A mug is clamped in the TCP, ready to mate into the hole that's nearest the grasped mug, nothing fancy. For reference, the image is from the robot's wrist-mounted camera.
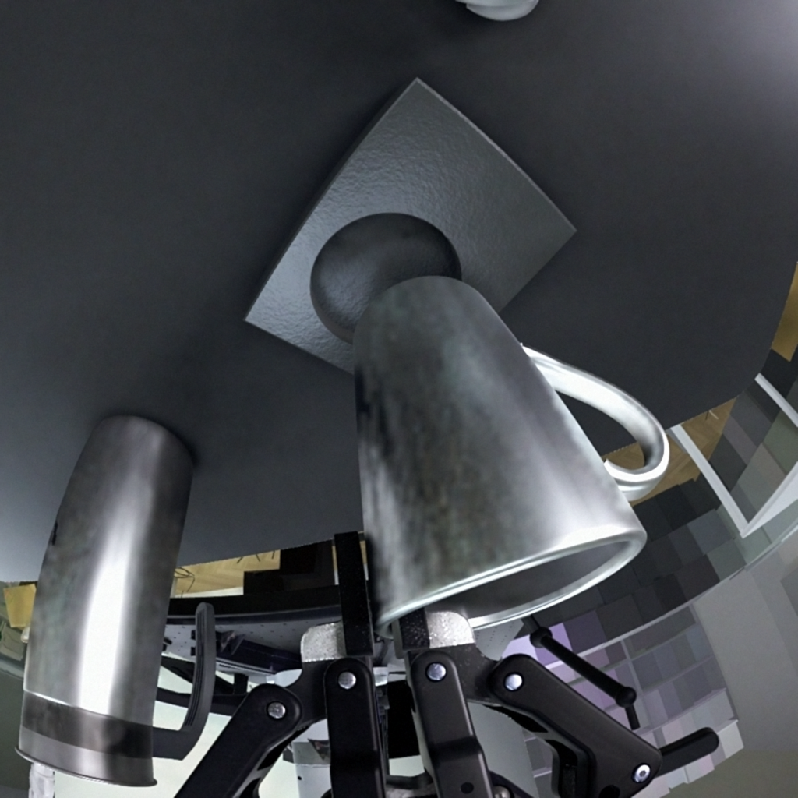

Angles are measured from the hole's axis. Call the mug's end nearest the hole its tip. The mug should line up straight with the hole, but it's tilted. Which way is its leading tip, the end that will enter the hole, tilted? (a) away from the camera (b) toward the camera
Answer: b

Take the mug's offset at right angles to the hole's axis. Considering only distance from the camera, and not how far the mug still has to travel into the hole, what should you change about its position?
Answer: Move it closer to the camera

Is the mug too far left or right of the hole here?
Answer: right

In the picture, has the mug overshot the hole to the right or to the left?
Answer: It has overshot to the right.

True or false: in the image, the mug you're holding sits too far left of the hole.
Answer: False
